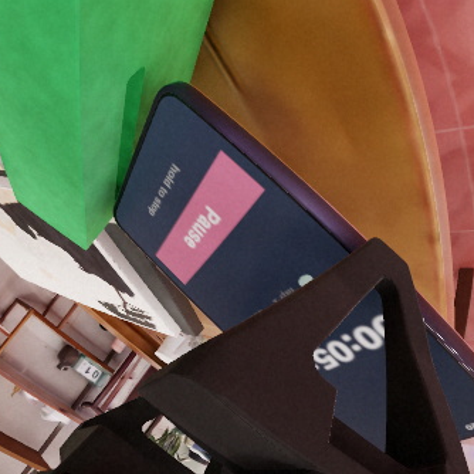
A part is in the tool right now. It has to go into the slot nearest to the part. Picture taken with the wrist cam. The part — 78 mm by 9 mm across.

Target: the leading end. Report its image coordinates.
[136, 155]

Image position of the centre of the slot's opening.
[126, 148]

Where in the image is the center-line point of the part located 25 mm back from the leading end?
[184, 201]

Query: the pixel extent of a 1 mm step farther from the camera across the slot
0.7

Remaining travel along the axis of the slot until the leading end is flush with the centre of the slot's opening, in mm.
4.2 mm

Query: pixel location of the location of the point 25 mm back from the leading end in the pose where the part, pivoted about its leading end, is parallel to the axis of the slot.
[193, 190]

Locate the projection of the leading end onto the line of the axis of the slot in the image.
[135, 153]

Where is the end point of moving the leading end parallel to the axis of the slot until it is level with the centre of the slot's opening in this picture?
[127, 149]

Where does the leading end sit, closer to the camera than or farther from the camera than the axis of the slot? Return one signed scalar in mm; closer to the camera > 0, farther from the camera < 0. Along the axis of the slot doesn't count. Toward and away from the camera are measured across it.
-2.6

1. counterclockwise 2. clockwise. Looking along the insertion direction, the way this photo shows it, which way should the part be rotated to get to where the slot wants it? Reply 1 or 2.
1

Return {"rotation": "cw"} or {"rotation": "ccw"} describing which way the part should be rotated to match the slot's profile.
{"rotation": "ccw"}

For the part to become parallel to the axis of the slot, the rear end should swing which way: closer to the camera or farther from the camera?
farther

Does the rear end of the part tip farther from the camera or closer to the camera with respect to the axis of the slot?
closer

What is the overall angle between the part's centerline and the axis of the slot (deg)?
14
